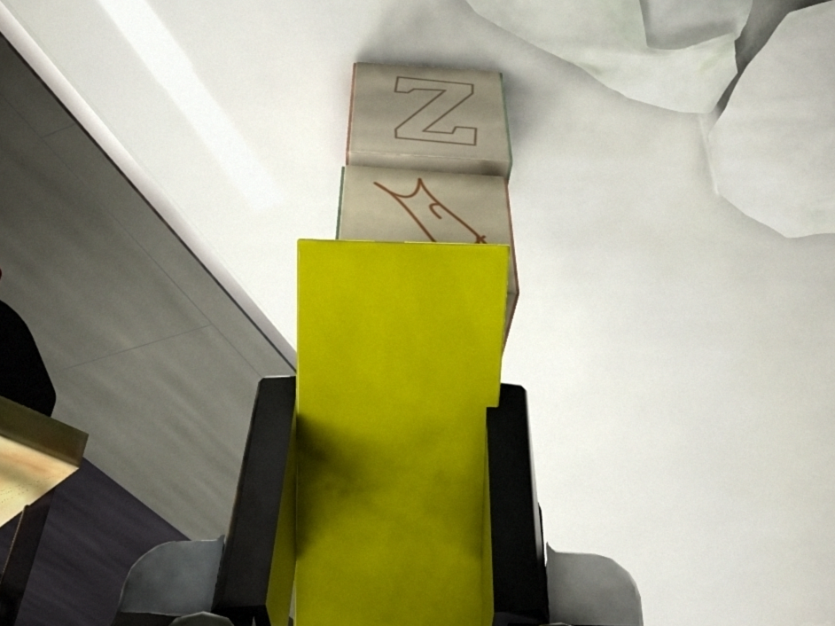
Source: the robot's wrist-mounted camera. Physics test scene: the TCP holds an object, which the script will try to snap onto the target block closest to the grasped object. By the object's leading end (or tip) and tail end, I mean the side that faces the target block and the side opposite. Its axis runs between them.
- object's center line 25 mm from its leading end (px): x=393, y=523
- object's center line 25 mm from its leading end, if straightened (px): x=396, y=540
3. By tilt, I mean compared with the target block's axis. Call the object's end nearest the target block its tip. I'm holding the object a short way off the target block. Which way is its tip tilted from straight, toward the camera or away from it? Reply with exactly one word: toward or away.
away
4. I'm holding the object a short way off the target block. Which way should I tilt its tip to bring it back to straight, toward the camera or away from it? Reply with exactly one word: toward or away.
toward
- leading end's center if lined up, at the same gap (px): x=417, y=405
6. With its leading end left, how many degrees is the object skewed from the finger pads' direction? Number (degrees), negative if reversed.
1
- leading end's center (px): x=398, y=397
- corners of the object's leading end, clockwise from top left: x=296, y=236, x=510, y=244, x=475, y=520, x=312, y=514
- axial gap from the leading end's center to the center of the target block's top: 12.6 mm
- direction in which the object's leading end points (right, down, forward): [0.01, -0.61, 0.79]
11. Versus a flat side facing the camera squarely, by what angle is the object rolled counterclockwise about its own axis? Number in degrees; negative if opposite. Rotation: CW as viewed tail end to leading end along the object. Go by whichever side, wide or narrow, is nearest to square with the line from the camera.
0
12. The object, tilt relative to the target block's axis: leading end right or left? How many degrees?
right, 1°
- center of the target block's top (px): x=417, y=345
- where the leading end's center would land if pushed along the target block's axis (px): x=399, y=337
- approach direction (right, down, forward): [0.00, -0.74, 0.68]
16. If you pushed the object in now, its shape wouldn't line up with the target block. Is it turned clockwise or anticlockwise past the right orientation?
It's turned anticlockwise past it.
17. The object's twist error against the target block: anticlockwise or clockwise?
The twist error is anticlockwise.
